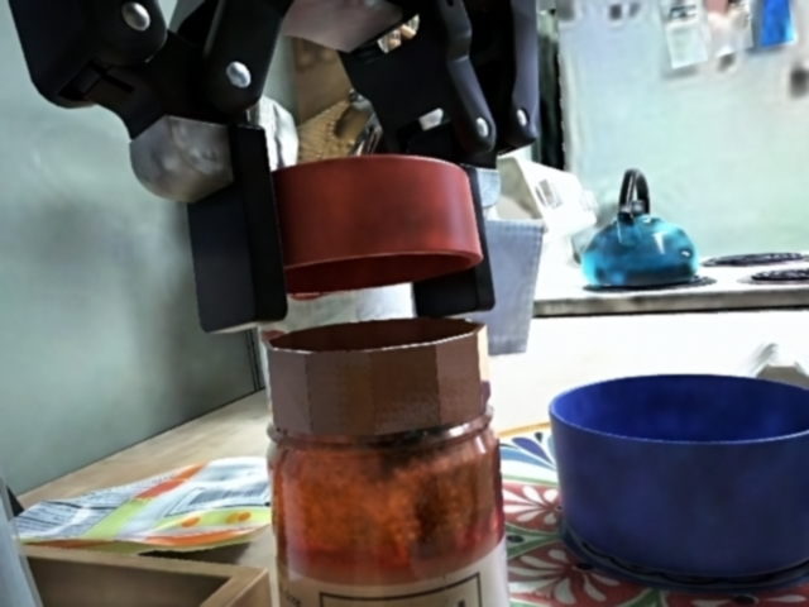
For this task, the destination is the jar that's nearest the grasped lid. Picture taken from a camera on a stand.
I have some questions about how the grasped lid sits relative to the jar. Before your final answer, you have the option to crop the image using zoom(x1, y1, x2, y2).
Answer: zoom(170, 100, 590, 520)
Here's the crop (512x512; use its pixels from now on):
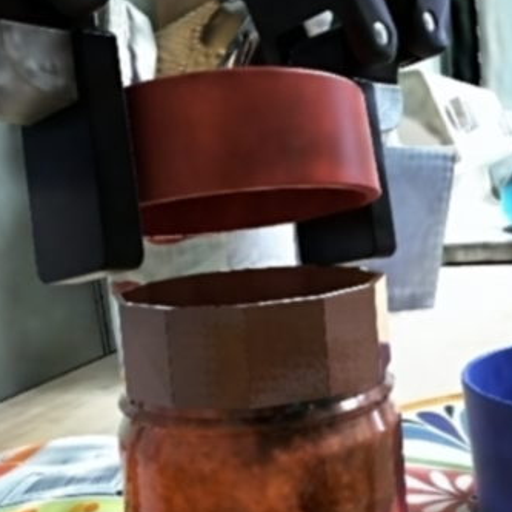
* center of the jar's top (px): (249,282)
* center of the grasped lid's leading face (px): (228,215)
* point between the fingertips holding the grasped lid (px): (239,289)
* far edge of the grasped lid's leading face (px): (231,232)
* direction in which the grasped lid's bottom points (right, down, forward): [0.12, 0.99, -0.09]
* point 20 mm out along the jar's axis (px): (239,173)
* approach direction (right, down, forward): [0.08, 0.99, 0.10]
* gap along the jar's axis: 12.5 mm
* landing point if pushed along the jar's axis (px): (234,282)
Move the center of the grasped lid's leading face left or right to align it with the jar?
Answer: right
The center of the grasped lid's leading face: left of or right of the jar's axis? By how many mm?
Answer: left, 2.8 mm
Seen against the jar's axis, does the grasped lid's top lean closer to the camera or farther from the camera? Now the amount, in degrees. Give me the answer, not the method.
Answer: farther, 11°
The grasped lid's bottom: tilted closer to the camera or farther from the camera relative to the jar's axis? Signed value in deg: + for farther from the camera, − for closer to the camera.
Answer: -11
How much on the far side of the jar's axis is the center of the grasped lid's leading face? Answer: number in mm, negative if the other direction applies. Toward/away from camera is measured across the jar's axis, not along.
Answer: +1.7
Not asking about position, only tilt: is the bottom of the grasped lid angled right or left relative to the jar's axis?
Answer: right
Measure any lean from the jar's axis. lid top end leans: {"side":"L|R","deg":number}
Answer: {"side":"L","deg":2}
